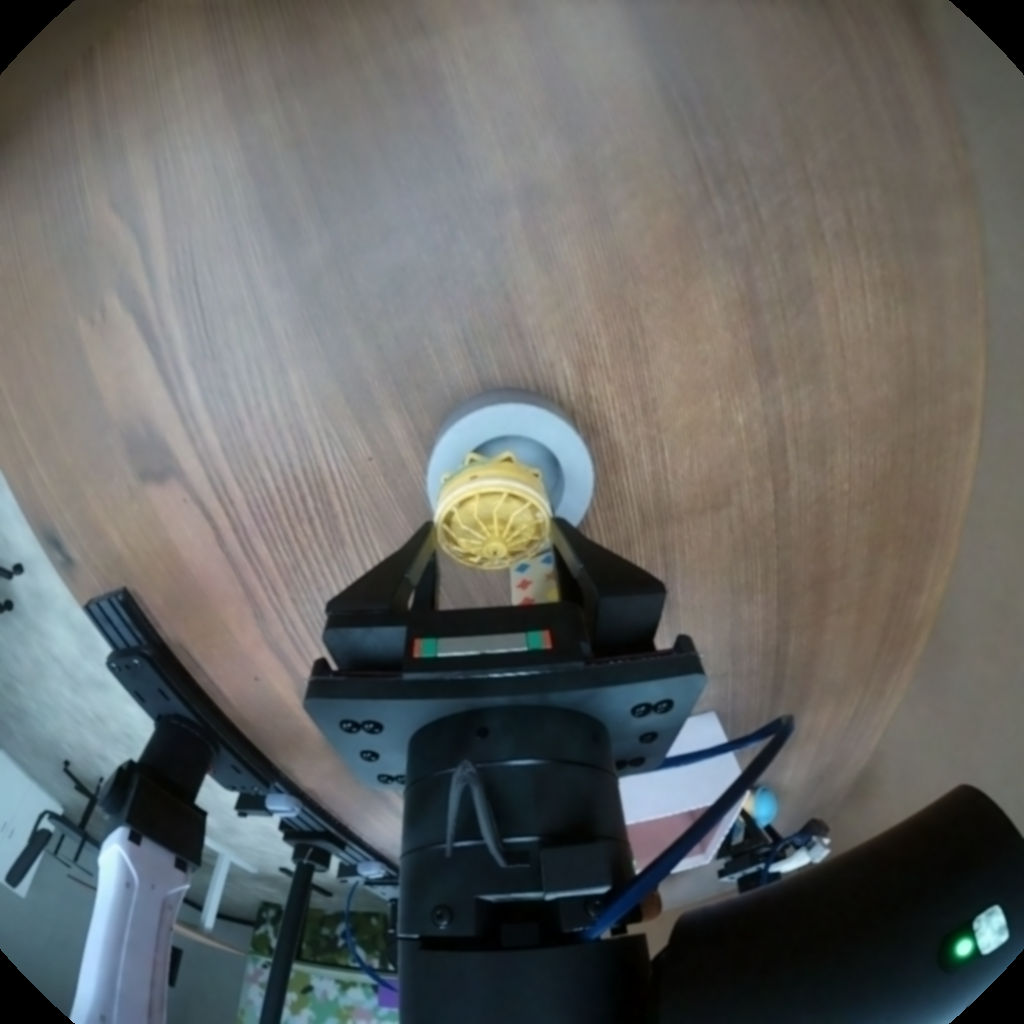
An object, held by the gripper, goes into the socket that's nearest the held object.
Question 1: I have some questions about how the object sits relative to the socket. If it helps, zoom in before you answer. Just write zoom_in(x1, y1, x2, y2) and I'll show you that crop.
zoom_in(390, 390, 640, 640)
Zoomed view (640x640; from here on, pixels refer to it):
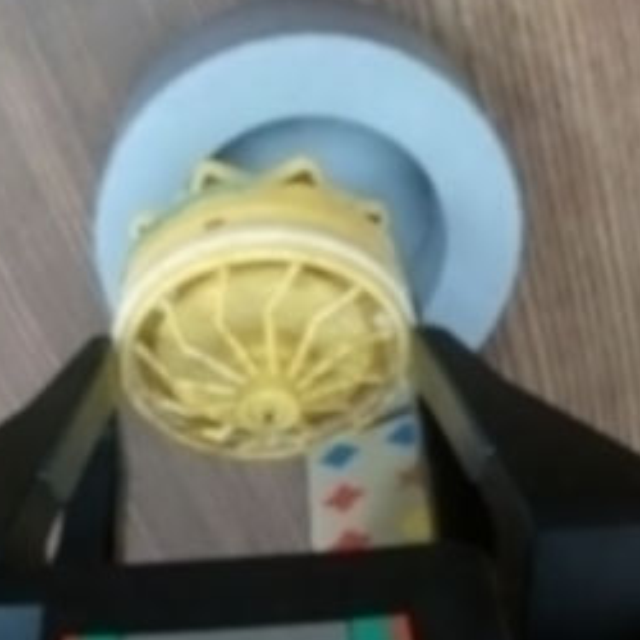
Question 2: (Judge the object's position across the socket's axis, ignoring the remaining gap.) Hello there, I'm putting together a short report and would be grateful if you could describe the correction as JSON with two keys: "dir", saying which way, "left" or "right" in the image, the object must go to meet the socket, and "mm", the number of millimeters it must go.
{"dir": "right", "mm": 9.2}
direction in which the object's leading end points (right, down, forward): [-0.07, -0.67, 0.74]
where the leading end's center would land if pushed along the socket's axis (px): [260, 245]
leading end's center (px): [261, 265]
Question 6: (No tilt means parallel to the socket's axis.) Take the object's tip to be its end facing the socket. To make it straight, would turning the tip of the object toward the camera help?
No
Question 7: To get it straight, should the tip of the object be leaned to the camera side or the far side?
Lean it 15° to the far side.
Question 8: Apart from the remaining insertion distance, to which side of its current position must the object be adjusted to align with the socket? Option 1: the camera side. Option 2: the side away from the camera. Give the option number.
2
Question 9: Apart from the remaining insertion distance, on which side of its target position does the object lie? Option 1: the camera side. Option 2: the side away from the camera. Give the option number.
1
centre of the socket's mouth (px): [310, 247]
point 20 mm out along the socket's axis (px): [315, 295]
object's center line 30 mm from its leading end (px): [267, 385]
